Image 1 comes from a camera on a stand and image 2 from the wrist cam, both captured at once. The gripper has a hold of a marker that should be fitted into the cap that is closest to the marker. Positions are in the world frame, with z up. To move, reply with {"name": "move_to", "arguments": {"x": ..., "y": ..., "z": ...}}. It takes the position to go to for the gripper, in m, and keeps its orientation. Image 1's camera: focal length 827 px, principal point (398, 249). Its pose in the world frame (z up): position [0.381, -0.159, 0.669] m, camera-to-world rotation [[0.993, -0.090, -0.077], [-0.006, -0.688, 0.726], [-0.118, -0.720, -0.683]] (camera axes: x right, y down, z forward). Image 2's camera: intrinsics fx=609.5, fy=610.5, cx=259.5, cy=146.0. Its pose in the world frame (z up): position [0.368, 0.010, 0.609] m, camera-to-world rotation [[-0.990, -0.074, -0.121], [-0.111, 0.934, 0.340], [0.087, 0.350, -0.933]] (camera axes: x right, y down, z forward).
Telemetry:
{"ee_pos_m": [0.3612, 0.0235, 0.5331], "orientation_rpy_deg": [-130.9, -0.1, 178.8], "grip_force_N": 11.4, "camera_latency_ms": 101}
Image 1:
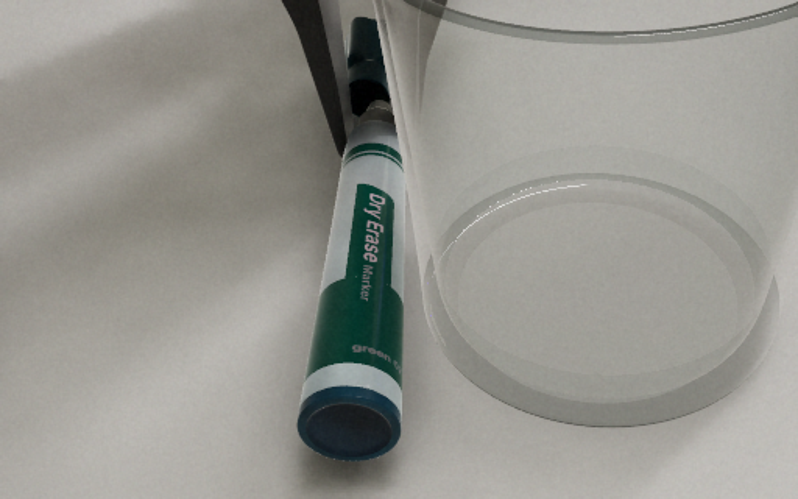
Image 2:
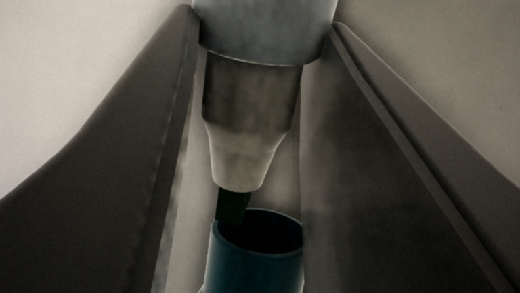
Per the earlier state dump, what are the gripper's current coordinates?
[0.3612, 0.0235, 0.5331]
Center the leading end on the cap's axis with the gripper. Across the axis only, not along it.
{"name": "move_to", "arguments": {"x": 0.3565, "y": 0.0236, "z": 0.5318}}
